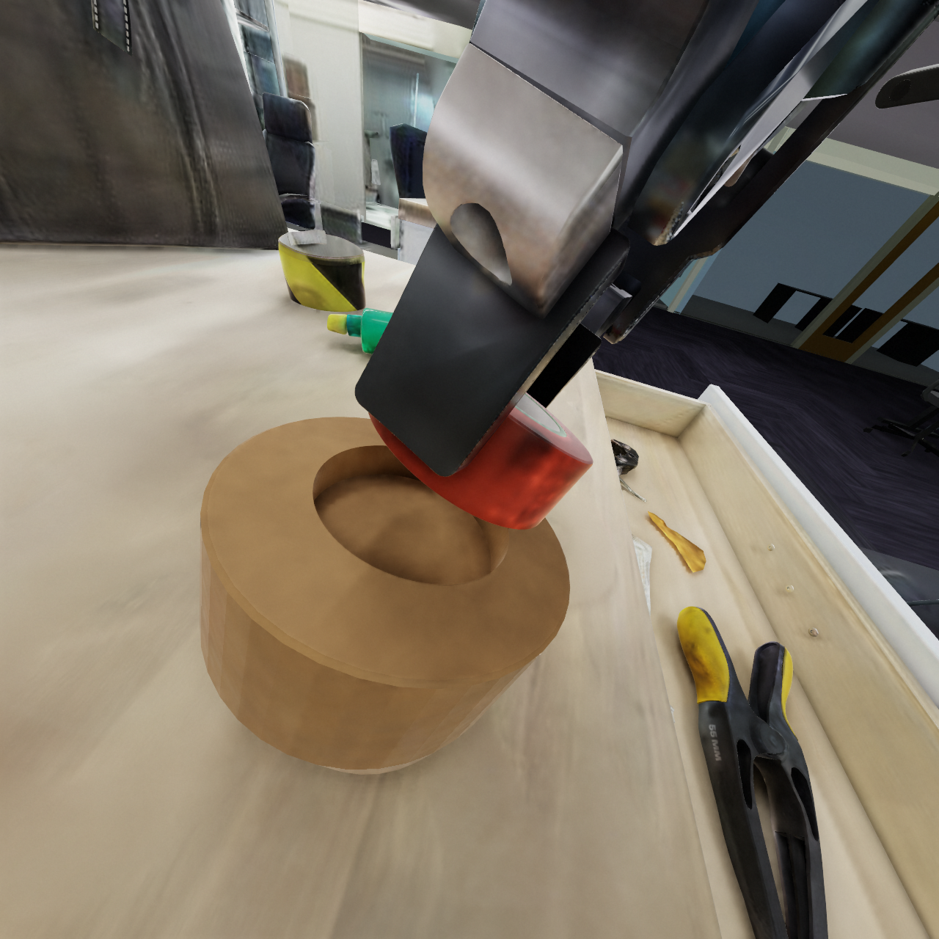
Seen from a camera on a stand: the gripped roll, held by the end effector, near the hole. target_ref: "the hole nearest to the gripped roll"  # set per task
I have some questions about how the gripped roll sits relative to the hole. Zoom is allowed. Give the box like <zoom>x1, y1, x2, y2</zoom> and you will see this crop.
<zoom>200, 300, 630, 730</zoom>
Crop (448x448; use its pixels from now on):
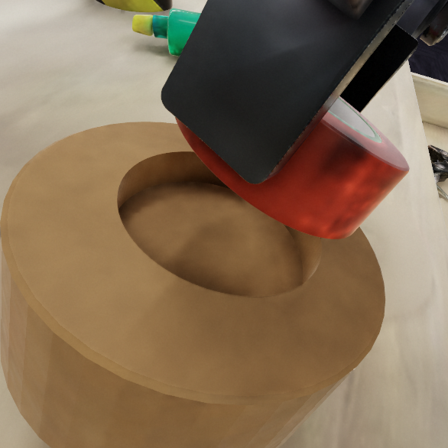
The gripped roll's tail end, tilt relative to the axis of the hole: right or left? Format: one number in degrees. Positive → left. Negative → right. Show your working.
Leading end at (273, 156)
10 mm back along its center line: (297, 125)
If it were straight, that would be at (289, 121)
The difference has a component of 8.6 px right
At about 4.25 px/mm, that's 8.6 / 4.25 = 2.0 mm
Its tail end leans asin(2.0 / 10) = 12° that way, so its leading end points left
So: -12
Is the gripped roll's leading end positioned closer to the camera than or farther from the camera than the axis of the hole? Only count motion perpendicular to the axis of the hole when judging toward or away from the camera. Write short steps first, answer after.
Leading end at (273, 156), hole at (231, 207)
Gap along the axis ≈ 16.7 mm
Pushed straight in, it lands at (249, 207)
Its miss has a component of 7.2 px farther from the camera
Scale that way ≈ 2.15 px/mm
Offset = 7.2 / 2.15 = 3.3 mm
So: farther
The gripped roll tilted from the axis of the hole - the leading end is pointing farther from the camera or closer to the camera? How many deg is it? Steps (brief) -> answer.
Leading end at (273, 156)
10 mm back along its center line: (297, 125)
If it were straight, that would be at (289, 121)
The difference has a component of 0.6 px farther from the camera
At about 1.26 px/mm, that's 0.6 / 1.26 = 0.5 mm
Its tail end leans asin(0.5 / 10) = 3° that way, so its leading end points closer to the camera
So: closer, 3°
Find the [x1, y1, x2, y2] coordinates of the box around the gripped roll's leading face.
[171, 90, 354, 241]
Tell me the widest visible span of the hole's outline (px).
213 px
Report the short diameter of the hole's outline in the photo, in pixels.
130 px
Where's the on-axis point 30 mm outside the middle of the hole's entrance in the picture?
(276, 103)
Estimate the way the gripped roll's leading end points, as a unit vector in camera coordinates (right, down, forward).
[-0.58, 0.72, 0.38]
